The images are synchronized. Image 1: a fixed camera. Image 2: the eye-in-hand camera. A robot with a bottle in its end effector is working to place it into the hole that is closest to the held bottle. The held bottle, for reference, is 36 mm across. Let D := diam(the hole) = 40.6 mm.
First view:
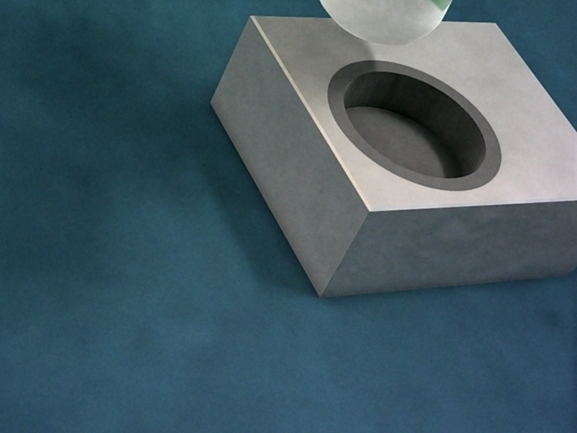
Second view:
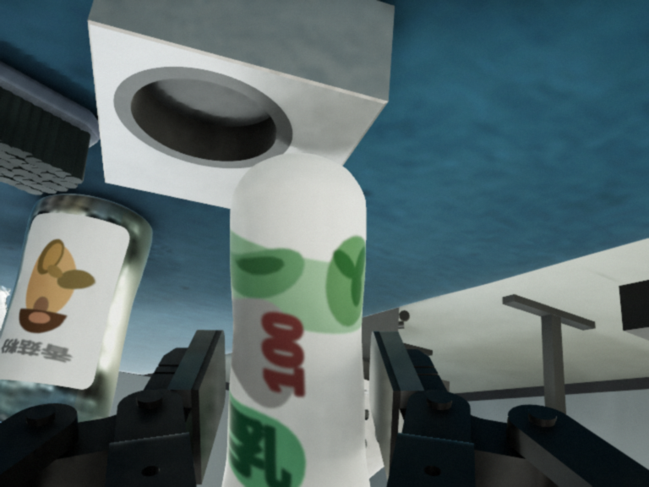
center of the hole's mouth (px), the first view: [415, 123]
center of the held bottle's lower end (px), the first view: [360, 25]
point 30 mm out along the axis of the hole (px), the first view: [465, 35]
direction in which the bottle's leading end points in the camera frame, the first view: [-0.41, 0.79, 0.46]
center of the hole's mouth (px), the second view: [204, 124]
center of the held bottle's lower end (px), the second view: [298, 164]
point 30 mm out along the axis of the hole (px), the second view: [185, 221]
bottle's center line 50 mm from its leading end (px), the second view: [297, 351]
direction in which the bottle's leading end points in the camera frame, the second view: [0.00, -0.98, 0.21]
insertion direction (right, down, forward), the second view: [0.10, -0.92, 0.37]
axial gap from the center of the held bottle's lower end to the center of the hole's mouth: 1.04 cm
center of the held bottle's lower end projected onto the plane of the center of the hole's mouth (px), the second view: [303, 131]
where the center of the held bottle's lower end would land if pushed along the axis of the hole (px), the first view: [345, 55]

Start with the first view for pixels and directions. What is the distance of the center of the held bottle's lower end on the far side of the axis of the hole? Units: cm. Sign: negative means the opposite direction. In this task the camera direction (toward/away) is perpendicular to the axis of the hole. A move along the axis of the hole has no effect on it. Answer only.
1.26

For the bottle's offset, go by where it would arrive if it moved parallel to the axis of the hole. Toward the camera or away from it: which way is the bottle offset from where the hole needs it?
Away

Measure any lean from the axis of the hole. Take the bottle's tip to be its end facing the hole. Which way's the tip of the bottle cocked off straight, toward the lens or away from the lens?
Toward

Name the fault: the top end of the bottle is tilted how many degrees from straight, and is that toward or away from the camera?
11 degrees away from the camera

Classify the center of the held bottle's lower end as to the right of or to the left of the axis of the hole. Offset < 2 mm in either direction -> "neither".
left

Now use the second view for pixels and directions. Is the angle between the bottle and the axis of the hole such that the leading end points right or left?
left

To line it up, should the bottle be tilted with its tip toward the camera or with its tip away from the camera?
Tilt it 8° with its tip away from the camera.
